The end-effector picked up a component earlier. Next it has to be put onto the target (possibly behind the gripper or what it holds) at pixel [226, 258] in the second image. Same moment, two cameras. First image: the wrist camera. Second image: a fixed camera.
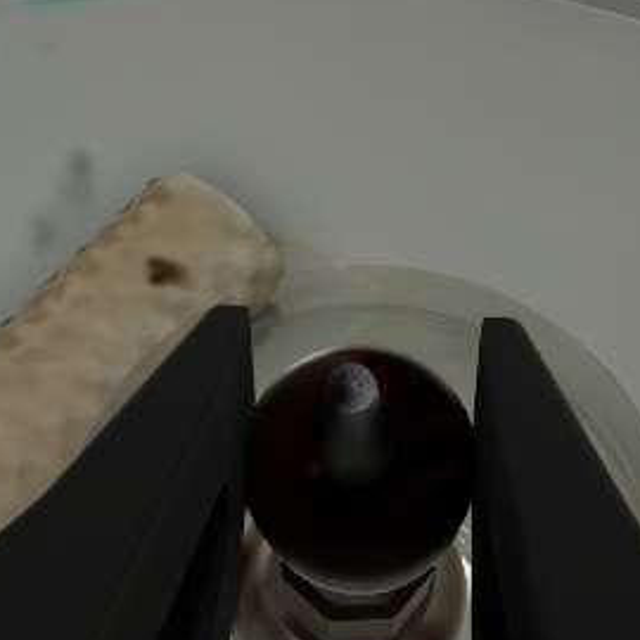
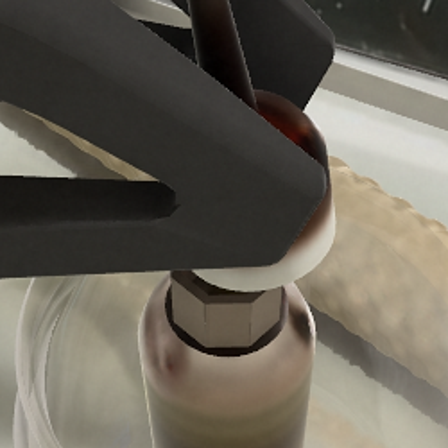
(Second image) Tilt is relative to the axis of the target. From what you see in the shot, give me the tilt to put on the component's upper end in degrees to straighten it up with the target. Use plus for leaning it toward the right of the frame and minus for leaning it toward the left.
10°
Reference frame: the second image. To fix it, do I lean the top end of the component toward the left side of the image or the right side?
Right side
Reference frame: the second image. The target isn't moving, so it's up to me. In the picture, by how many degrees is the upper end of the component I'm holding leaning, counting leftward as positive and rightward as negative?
10°
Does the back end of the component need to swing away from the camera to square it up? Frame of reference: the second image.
No
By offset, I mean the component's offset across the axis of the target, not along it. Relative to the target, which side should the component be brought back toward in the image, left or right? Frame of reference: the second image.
Left
